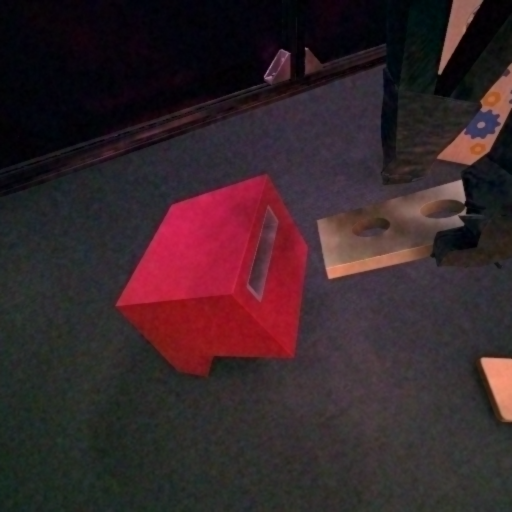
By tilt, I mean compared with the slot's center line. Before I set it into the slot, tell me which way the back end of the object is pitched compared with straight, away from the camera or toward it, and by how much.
Away from the camera by 14°
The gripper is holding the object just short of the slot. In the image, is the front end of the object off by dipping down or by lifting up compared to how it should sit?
down
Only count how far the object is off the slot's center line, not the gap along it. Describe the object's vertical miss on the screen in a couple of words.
Too far down
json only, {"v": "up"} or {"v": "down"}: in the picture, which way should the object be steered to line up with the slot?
{"v": "up"}
